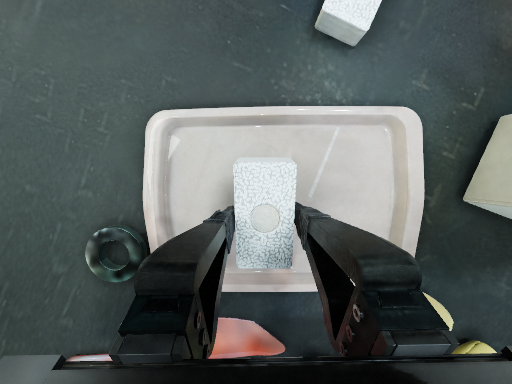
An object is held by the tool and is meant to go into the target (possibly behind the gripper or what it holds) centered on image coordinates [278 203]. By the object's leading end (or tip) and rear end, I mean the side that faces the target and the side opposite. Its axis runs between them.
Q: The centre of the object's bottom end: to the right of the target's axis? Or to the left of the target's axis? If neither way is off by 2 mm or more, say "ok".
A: Left
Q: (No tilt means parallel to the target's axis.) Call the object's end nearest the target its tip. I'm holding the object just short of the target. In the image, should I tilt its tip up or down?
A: Down
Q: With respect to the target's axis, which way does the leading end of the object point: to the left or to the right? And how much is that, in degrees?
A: 0°
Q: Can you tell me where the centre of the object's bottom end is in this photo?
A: (263, 207)
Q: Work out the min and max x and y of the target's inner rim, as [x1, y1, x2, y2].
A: [148, 116, 410, 282]
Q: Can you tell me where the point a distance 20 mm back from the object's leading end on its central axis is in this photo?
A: (264, 218)
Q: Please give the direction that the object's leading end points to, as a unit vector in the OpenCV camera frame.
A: [0.01, -0.28, 0.96]
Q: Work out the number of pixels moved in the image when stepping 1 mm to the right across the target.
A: 1.2
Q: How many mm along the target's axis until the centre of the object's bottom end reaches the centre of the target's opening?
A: Unclear from nearly end-on: about 8 to 27 mm. A side view would settle it.
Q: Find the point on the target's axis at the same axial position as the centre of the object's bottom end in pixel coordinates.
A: (282, 208)
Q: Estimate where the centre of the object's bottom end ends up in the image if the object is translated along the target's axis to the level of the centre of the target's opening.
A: (262, 202)
